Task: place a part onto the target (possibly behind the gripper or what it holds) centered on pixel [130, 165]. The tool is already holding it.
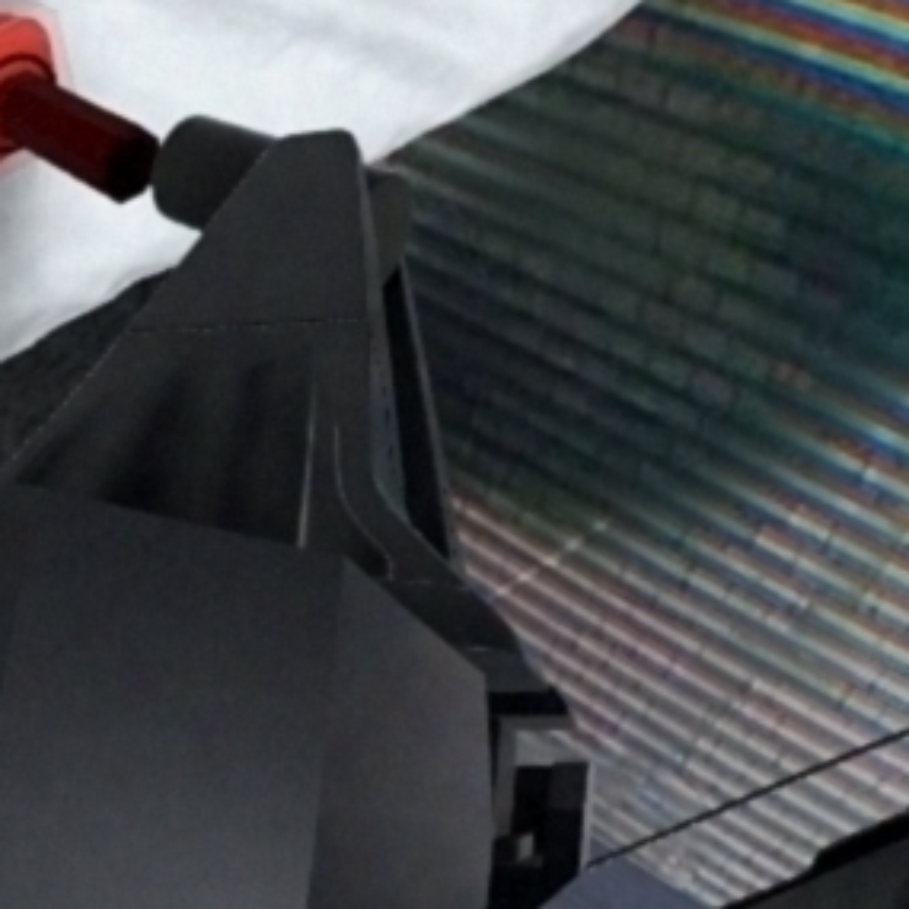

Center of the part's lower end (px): (188, 168)
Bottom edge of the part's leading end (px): (166, 219)
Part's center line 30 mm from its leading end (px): (354, 225)
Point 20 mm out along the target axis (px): (220, 213)
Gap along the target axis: 6.3 mm
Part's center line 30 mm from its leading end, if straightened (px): (338, 244)
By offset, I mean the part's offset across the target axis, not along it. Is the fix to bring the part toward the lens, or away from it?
Toward the lens, 5.0 mm.
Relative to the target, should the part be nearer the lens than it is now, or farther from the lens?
Nearer
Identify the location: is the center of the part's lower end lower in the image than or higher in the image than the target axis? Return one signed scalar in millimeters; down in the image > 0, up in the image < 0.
-3.7
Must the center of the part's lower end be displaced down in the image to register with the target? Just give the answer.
Yes
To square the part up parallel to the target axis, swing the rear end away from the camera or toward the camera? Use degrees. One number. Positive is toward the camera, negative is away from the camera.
3
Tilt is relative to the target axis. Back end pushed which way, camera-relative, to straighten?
Toward the camera.
